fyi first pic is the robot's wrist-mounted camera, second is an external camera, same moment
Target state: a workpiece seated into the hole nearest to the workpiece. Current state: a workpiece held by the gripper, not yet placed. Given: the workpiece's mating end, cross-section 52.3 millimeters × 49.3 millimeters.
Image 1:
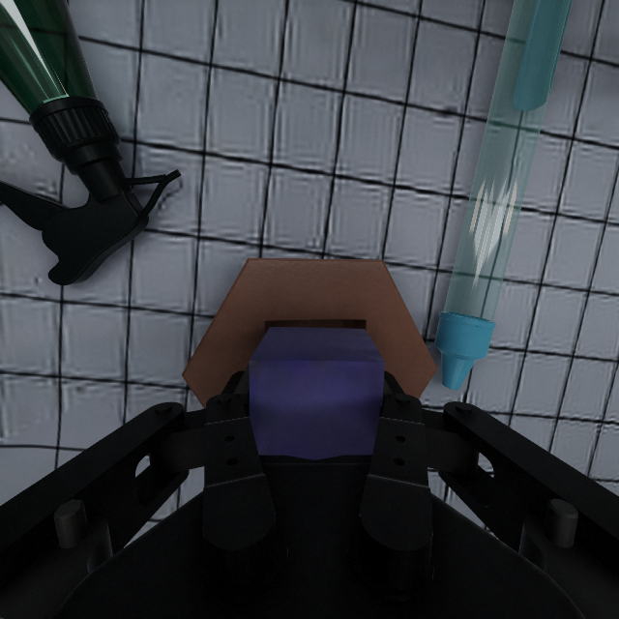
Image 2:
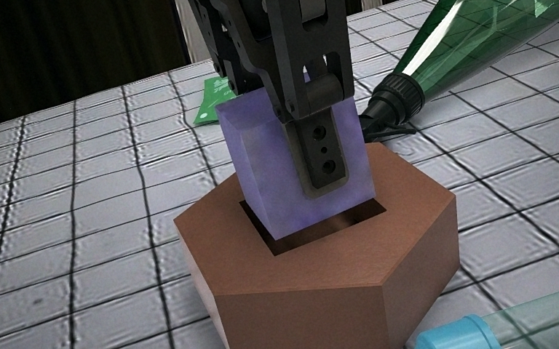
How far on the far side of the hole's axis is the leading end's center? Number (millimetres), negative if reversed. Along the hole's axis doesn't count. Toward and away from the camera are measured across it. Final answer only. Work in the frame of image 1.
-0.1

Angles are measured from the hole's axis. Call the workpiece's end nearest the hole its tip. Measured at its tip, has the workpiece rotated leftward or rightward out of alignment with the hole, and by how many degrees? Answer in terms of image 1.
Rightward, 7°
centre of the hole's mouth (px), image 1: (315, 372)
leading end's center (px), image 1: (316, 374)
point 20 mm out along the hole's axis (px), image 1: (320, 386)
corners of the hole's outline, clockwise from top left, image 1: (263, 319), (366, 319), (362, 420), (264, 424)
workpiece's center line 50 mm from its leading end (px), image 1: (319, 427)
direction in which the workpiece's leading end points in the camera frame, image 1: [0.00, -0.19, 0.98]
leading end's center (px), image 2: (306, 199)
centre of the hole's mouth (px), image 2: (307, 206)
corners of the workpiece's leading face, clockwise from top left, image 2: (243, 202), (331, 164), (376, 196), (276, 240)
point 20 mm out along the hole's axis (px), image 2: (300, 171)
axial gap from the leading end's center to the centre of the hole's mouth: 4.2 mm
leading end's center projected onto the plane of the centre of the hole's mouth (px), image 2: (307, 206)
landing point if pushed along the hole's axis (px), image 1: (315, 372)
